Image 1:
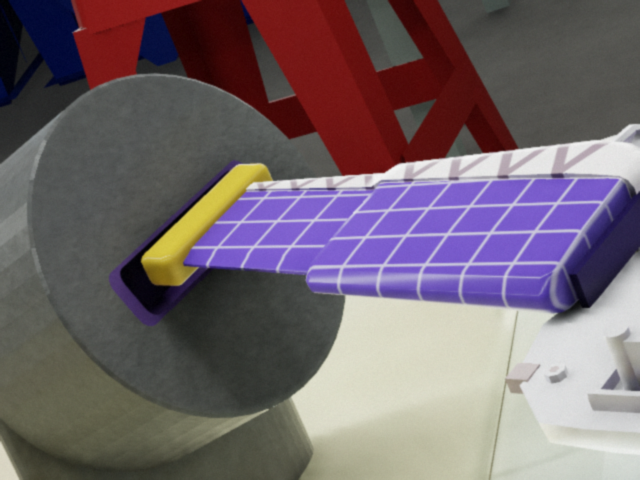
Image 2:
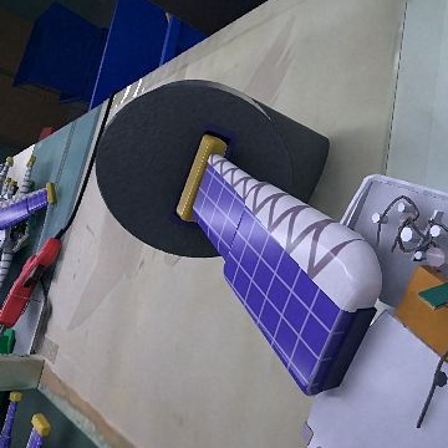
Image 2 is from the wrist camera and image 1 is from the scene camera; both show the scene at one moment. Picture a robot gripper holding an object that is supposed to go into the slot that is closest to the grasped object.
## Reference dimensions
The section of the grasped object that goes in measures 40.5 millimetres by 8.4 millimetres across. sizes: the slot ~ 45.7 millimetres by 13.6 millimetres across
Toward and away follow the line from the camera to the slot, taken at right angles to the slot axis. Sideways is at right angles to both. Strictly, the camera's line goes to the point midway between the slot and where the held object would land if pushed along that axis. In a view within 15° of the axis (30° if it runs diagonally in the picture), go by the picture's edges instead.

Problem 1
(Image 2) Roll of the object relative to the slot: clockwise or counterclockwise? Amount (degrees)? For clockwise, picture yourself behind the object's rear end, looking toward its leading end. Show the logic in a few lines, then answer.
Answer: Across its leading end, its midline runs from (182, 213) to (211, 135)
Matched to the slot, that would run from (182, 212) to (212, 135)
So it's rolled about 1° counterclockwise
=> 1° counterclockwise
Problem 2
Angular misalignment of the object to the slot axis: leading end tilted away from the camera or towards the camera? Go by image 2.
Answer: towards
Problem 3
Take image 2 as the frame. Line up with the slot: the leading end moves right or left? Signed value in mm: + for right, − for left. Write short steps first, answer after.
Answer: Leading end at (197, 175), slot at (203, 178)
Gap along the axis ≈ 2.6 mm
Pushed straight in, it lands at (197, 173)
Its miss has a component of 7.0 px left
Scale that way ≈ 2.35 px/mm
Offset = 7.0 / 2.35 = 3.0 mm
=> 3.0
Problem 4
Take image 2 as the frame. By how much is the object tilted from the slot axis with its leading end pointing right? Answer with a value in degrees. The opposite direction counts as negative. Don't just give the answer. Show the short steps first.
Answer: Leading end at (197, 175)
50 mm back along its center line: (246, 222)
If it were straight, that would be at (189, 210)
The difference has a component of 59.1 px right
At about 2.88 px/mm, that's 59.1 / 2.88 = 20.5 mm
Its rear end leans asin(20.5 / 50) = 24° that way, so its leading end points left
=> -24
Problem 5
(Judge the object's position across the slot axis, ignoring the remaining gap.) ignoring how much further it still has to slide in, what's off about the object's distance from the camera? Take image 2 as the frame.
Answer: it's too close
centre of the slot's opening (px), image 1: (194, 241)
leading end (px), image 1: (194, 223)
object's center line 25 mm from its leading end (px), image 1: (274, 223)
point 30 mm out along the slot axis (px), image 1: (261, 194)
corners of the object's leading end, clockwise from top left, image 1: (135, 258), (236, 161), (249, 190), (150, 288)
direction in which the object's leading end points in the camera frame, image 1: [-0.76, 0.00, 0.65]
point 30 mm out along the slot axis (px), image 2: (200, 197)
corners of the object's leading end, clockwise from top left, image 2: (202, 132), (220, 137), (191, 214), (174, 211)
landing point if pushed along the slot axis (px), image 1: (188, 227)
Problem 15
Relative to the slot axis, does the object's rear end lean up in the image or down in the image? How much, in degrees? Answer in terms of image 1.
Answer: 24° down
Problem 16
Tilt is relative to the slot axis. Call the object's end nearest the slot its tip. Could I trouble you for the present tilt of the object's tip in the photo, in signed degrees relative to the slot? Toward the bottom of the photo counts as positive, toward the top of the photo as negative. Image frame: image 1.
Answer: -24°
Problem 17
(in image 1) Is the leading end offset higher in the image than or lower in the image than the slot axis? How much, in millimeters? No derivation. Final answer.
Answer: 3.4 mm higher
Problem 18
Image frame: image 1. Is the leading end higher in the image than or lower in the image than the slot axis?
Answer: higher
